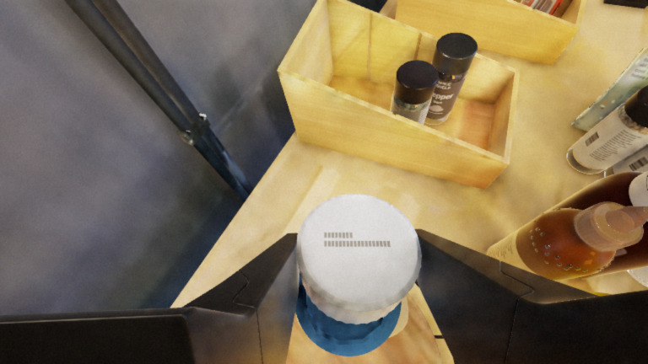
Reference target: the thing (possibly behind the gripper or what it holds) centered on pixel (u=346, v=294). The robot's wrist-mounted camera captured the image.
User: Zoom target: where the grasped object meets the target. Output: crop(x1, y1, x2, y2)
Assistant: crop(250, 144, 470, 364)
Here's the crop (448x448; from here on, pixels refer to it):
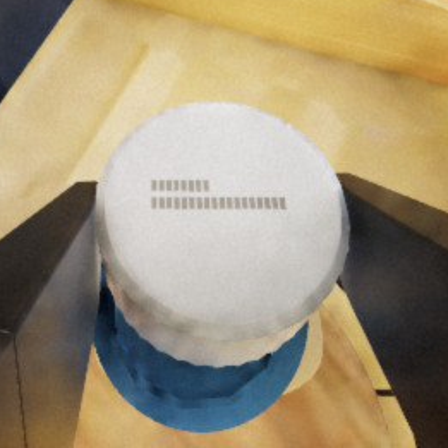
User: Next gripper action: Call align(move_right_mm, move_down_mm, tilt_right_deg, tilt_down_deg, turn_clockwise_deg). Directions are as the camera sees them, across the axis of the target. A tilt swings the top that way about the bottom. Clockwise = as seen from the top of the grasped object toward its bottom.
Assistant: align(-3.1, 9.3, -6, 10, 0)
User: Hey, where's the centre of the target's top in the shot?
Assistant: [196, 305]
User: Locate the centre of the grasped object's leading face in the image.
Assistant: [210, 250]
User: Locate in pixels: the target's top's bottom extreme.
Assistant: [200, 411]
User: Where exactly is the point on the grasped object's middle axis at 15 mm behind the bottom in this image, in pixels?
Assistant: [217, 218]
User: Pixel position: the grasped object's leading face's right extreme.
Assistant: [318, 252]
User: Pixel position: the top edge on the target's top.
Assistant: [193, 213]
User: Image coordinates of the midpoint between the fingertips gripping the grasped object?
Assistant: [199, 205]
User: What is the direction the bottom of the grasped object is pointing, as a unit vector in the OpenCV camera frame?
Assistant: [0.00, 0.60, 0.80]
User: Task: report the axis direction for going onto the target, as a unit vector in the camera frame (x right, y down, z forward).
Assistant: [0.10, 0.44, 0.89]
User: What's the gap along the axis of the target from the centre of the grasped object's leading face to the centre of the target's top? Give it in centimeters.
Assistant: Unclear from nearly end-on: probably 0.00 to 1.10 cm. A look from the side would settle it.
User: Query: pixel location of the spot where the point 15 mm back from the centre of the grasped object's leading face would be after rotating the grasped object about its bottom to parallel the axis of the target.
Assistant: [209, 234]
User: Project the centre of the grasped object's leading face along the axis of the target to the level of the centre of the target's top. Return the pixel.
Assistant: [210, 254]
